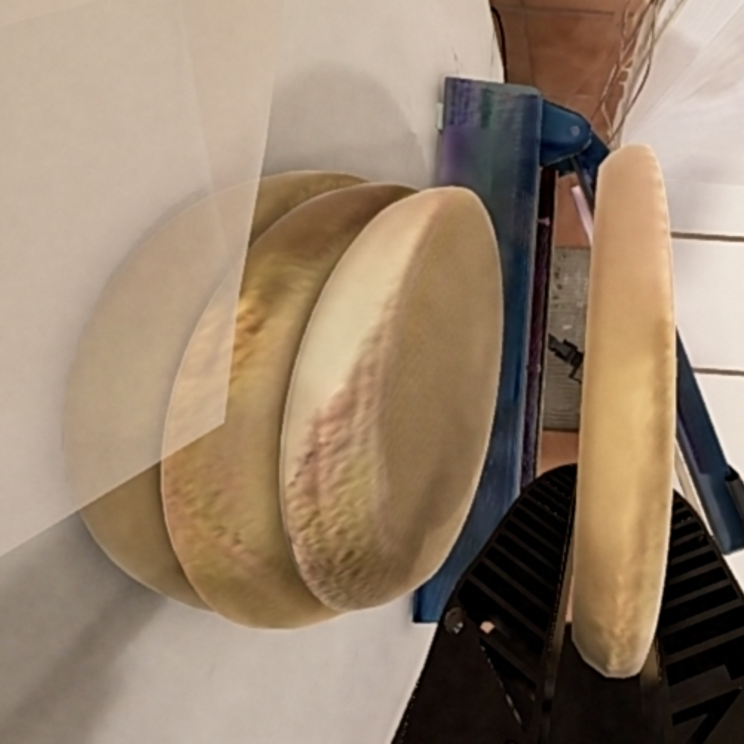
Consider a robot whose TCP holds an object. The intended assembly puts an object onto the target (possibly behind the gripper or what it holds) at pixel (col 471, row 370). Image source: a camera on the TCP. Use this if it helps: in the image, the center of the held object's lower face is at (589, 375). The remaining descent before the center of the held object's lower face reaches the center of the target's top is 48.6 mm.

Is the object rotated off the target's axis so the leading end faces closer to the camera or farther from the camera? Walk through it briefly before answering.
If it were straight, the object would be seen about 95° from end-on
It's seen about 89° from end-on
Its rear end leans 95 - 89 = 6° closer to the camera, so its leading end points farther from the camera
Answer: farther
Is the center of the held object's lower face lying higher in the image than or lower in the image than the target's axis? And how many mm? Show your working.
Leading end at (589, 375), target at (471, 370)
Gap along the axis ≈ 48.6 mm
Pushed straight on, it lands at (459, 366)
Its miss has a component of 2.9 px up in the image
Scale that way ≈ 2.54 px/mm
Offset = 2.9 / 2.54 = 1.1 mm
Answer: higher, 1.1 mm
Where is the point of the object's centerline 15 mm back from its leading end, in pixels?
(630, 378)
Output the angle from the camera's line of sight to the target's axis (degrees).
76°
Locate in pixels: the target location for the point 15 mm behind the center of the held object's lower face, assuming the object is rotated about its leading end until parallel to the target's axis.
(630, 378)
